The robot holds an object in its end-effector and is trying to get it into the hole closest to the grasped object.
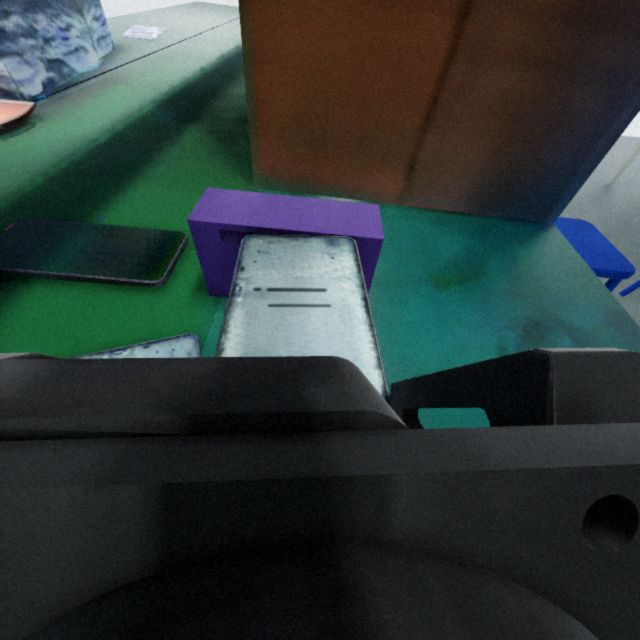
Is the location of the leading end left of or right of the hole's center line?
right

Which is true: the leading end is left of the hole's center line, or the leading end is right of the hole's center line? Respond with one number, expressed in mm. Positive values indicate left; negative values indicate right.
-16.8

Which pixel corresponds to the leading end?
(299, 239)

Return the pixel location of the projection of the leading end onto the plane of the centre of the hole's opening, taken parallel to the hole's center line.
(300, 233)

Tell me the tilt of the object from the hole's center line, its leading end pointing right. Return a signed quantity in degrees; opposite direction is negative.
-5.3

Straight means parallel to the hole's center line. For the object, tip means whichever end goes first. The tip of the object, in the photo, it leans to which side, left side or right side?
left

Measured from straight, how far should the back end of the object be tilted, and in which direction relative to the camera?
2.3°, away from the camera

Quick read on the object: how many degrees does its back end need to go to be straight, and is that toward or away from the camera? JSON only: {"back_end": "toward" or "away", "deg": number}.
{"back_end": "away", "deg": 2.3}

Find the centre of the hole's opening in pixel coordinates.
(275, 240)

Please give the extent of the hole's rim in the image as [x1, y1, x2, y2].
[218, 229, 330, 251]

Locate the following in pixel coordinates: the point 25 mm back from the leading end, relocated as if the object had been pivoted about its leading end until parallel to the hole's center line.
(295, 262)

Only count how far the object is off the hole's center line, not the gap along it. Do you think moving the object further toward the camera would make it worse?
Yes
